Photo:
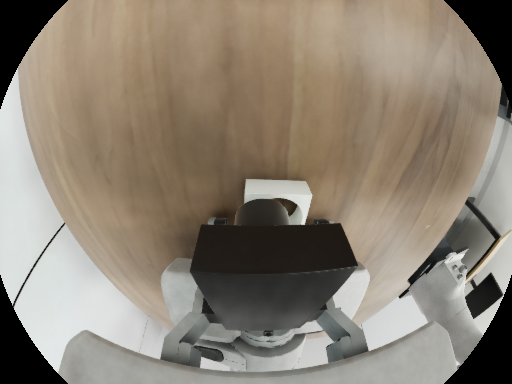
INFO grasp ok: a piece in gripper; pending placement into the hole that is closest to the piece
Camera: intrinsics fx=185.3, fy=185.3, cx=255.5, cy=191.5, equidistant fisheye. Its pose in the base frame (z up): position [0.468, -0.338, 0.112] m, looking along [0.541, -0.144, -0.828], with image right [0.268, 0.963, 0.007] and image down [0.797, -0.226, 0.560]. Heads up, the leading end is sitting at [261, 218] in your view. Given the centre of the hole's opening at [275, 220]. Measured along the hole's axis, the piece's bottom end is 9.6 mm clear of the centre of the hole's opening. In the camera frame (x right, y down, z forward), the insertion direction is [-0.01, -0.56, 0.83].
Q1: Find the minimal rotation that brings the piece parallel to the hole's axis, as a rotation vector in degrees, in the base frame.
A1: [0, -3, 0]

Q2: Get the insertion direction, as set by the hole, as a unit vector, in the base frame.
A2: [0.00, 0.00, -1.00]

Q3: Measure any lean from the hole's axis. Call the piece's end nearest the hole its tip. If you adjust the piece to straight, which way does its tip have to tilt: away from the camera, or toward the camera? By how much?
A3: Away from the camera, 3 degrees

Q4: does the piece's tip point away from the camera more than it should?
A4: no

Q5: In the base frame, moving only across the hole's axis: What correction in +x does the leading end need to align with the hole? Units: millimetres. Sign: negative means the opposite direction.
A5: 13

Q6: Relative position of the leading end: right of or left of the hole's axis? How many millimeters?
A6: left, 10 mm

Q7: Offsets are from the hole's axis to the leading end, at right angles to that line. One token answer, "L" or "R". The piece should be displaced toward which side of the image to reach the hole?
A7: R

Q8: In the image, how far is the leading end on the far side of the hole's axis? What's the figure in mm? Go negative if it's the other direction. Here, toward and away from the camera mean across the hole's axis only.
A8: -11

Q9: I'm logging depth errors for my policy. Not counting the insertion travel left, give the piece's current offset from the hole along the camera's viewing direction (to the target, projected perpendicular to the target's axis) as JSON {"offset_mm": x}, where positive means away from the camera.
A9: {"offset_mm": -11}
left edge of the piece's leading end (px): [235, 220]
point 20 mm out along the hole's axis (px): [278, 239]
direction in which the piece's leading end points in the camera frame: [-0.01, -0.60, 0.80]
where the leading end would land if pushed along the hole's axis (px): [261, 209]
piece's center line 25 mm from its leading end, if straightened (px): [263, 247]
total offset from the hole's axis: 15 mm
